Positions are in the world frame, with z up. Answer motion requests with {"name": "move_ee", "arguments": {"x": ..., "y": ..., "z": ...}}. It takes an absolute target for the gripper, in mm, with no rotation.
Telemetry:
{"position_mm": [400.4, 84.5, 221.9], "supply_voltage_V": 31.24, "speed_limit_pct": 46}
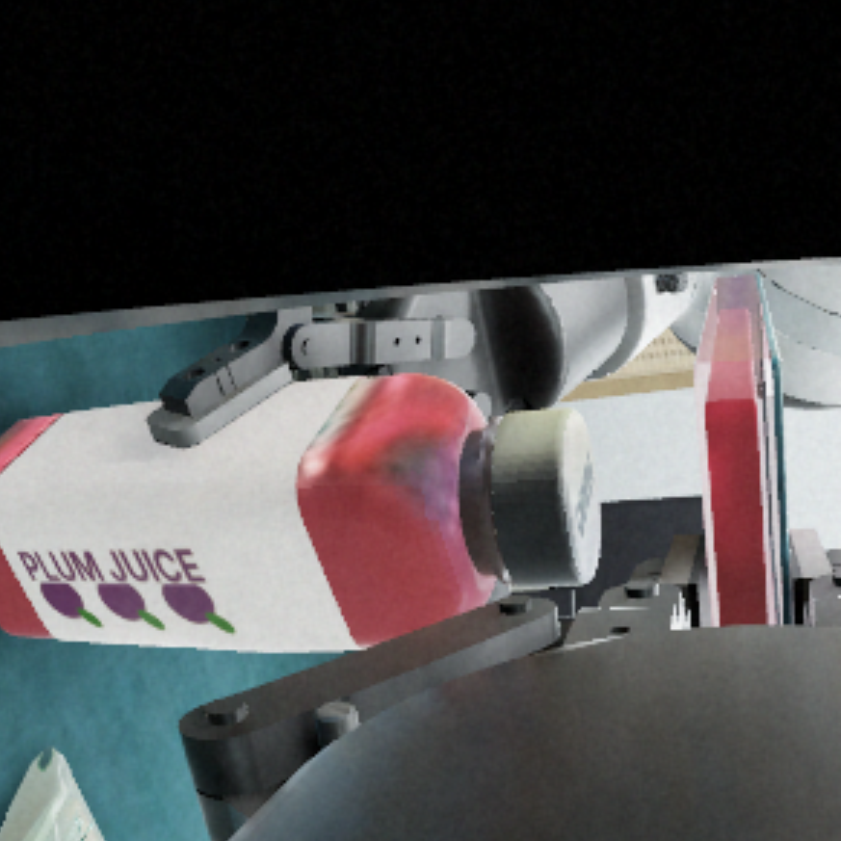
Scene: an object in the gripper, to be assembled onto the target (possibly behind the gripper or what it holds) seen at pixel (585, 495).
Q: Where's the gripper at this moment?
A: [400.4, 84.5, 221.9]

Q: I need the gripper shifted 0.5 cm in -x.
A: {"name": "move_ee", "arguments": {"x": 395.4, "y": 84.5, "z": 221.9}}
